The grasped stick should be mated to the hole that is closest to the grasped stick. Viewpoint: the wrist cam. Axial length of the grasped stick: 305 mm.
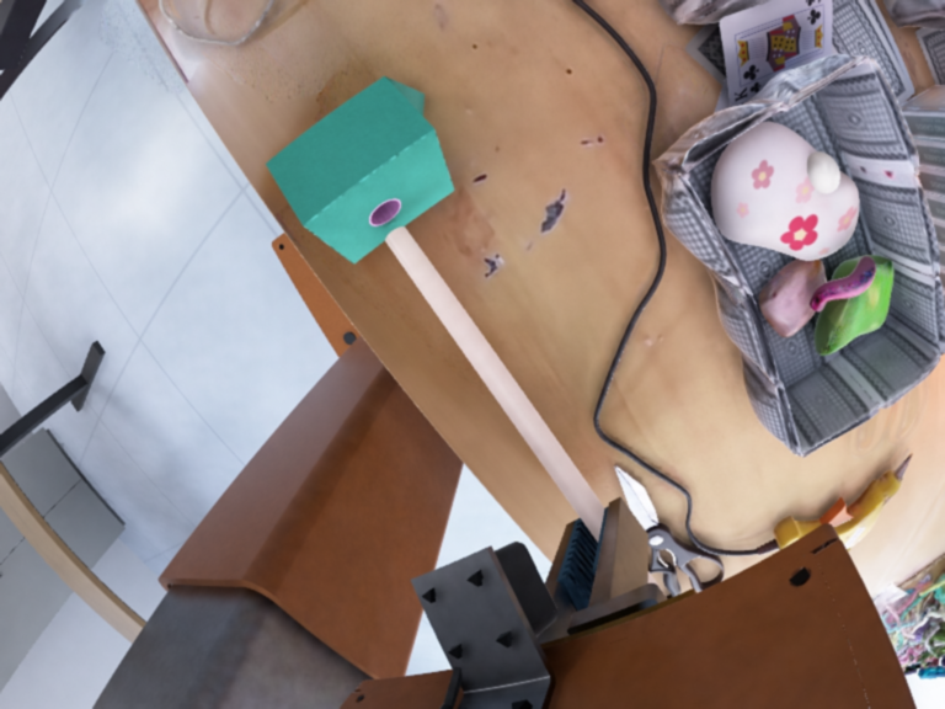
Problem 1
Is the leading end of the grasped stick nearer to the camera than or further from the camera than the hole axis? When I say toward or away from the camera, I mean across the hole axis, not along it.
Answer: Further
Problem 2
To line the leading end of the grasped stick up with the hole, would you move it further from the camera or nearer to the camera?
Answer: Nearer
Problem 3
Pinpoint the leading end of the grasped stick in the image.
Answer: (395, 234)
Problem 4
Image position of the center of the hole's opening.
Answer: (385, 212)
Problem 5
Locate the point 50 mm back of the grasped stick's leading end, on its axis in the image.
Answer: (459, 323)
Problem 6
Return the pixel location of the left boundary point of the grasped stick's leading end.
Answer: (385, 241)
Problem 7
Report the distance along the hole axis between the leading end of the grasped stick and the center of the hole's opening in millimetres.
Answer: 8.1 mm
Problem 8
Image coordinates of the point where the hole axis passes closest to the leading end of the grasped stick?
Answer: (394, 225)
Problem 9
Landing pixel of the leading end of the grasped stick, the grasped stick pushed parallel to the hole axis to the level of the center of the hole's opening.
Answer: (386, 221)
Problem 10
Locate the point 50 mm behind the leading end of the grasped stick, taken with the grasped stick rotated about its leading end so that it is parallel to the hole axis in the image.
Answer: (460, 322)
